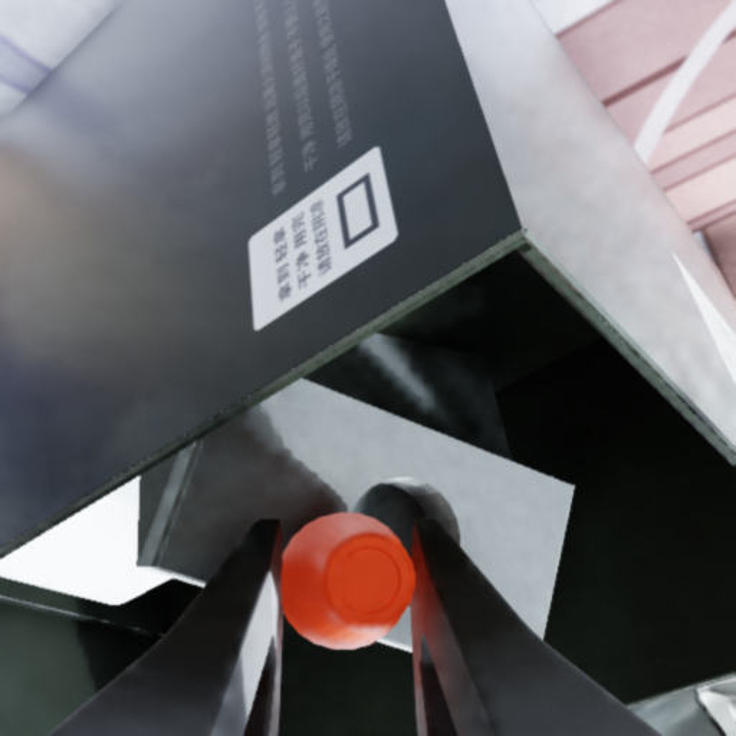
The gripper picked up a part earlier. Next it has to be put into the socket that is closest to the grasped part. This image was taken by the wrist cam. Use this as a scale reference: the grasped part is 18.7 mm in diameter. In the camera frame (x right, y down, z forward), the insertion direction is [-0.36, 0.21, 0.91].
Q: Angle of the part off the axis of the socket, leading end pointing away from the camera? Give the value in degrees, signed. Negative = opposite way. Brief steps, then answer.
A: If it were straight, the part would be seen about 19° from end-on
It's seen about 4° from end-on
Its back end leans 19 - 4 = 15° towards the camera, so its leading end points away from the camera
Answer: 15
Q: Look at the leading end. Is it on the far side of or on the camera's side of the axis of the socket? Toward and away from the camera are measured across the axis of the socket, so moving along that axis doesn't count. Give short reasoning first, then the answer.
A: Leading end at [341, 579], socket at [404, 540]
Gap along the axis ≈ 3.2 mm
Pushed straight in, it lands at [334, 579]
Its miss has a component of 70.5 px towards the camera
Scale that way ≈ 6.22 px/mm
Offset = 70.5 / 6.22 = 11.3 mm
Answer: Camera's side
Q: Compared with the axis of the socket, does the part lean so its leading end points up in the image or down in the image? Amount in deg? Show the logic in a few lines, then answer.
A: Leading end at [341, 579]
30 mm back along its center line: [362, 579]
If it were straight, that would be at [431, 584]
The difference has a component of 5.9 px up in the image
At about 9.38 px/mm, that's 5.9 / 9.38 = 0.6 mm
Its back end leans asin(0.6 / 30) = 1° that way, so its leading end points down in the image
Answer: Down, 1 degree
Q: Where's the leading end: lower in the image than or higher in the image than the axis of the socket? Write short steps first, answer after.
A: Leading end at [341, 579], socket at [404, 540]
Gap along the axis ≈ 3.2 mm
Pushed straight in, it lands at [334, 579]
Its miss has a component of 37.7 px down in the image
Scale that way ≈ 6.84 px/mm
Offset = 37.7 / 6.84 = 5.5 mm
Answer: Lower
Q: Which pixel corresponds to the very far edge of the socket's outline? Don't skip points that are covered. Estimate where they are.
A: [461, 540]
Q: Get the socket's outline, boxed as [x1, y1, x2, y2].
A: [345, 477, 460, 606]
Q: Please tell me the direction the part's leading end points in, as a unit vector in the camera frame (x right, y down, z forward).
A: [-0.11, 0.24, 0.96]
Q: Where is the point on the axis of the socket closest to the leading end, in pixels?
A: [412, 540]
